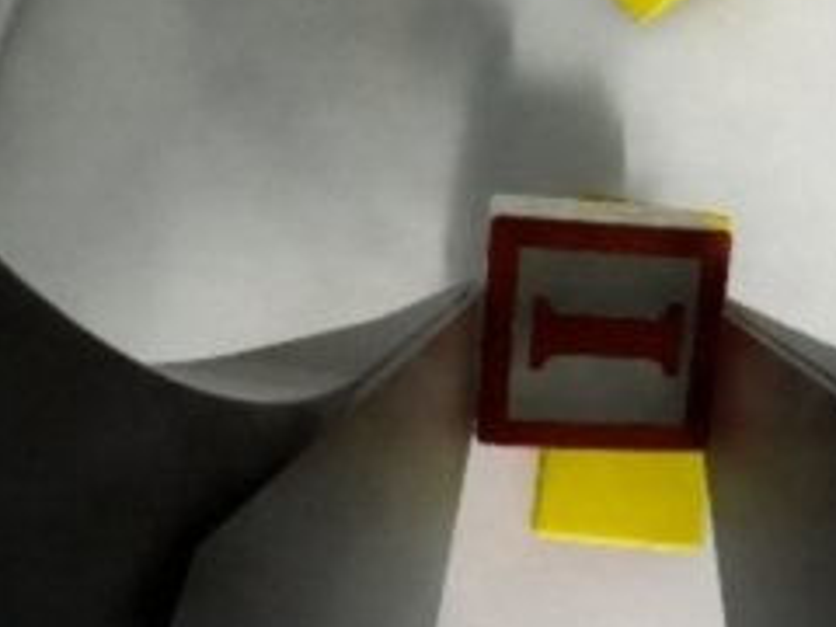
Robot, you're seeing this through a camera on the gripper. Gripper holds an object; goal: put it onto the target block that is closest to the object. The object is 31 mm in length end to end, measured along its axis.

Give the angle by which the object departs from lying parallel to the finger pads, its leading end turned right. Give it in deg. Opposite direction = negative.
-5
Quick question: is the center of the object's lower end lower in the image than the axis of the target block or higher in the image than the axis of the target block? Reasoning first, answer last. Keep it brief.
Leading end at (579, 293), target block at (638, 370)
Gap along the axis ≈ 10.9 mm
Pushed straight on, it lands at (572, 305)
Its miss has a component of 63.1 px up in the image
Scale that way ≈ 5.83 px/mm
Offset = 63.1 / 5.83 = 10.8 mm
=> higher
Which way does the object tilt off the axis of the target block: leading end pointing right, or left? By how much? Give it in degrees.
0°
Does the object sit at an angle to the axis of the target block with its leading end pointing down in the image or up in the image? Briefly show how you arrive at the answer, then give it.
Leading end at (579, 293)
30 mm back along its center line: (603, 344)
If it were straight, that would be at (607, 249)
The difference has a component of 92.1 px down in the image
At about 7.94 px/mm, that's 92.1 / 7.94 = 11.6 mm
Its back end leans asin(11.6 / 30) = 23° that way, so its leading end points up in the image
=> up
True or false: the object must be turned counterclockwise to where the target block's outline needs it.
False
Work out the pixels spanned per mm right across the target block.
5.9
